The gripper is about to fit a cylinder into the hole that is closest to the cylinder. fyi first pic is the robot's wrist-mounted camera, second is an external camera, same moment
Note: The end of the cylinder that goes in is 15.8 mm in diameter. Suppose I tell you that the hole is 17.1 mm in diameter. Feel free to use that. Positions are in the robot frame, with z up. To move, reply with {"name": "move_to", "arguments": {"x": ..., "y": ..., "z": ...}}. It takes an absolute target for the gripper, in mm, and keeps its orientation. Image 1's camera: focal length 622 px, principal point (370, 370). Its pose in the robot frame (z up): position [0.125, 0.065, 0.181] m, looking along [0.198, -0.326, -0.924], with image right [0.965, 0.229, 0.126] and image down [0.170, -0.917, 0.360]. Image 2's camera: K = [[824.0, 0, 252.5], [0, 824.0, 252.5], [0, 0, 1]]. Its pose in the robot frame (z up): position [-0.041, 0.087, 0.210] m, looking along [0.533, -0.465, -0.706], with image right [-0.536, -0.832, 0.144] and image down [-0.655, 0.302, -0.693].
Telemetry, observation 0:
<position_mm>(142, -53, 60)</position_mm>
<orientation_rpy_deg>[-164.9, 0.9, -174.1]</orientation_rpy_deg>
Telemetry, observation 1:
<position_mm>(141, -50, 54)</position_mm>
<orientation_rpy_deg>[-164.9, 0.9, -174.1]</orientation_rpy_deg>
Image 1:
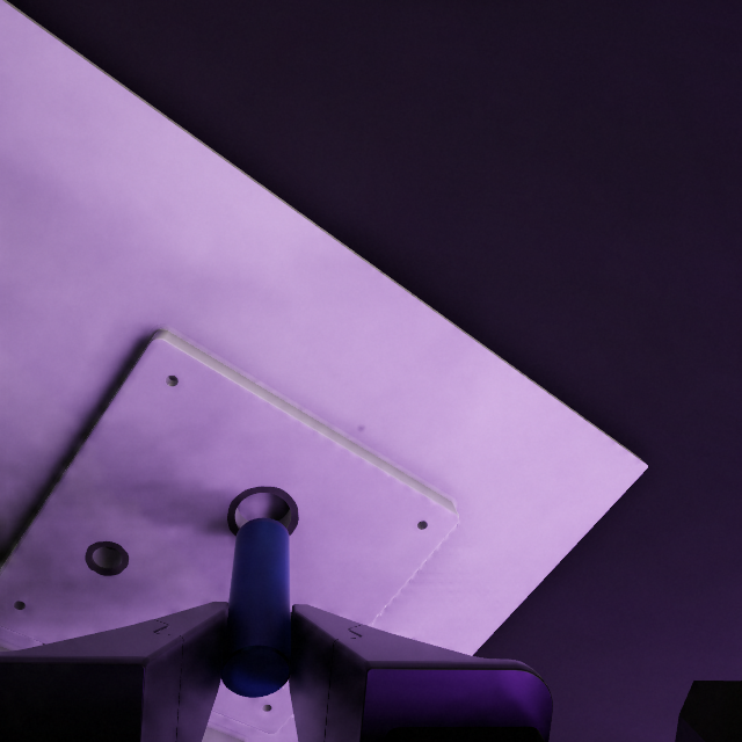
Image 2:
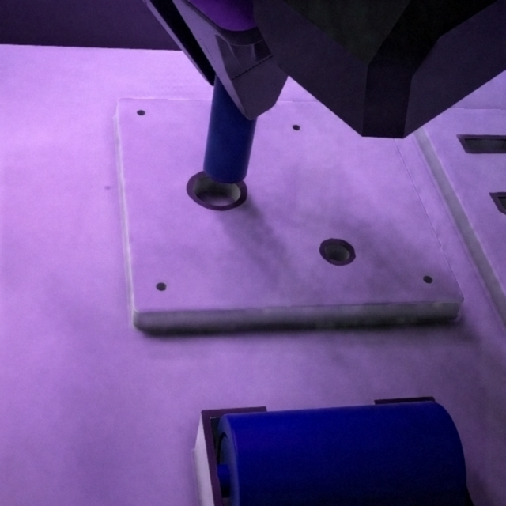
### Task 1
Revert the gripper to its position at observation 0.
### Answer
{"name": "move_to", "arguments": {"x": 142, "y": -53, "z": 60}}
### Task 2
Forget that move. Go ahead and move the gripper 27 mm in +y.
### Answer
{"name": "move_to", "arguments": {"x": 141, "y": -23, "z": 54}}
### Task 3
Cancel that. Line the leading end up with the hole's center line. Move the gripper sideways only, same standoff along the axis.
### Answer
{"name": "move_to", "arguments": {"x": 140, "y": -47, "z": 54}}
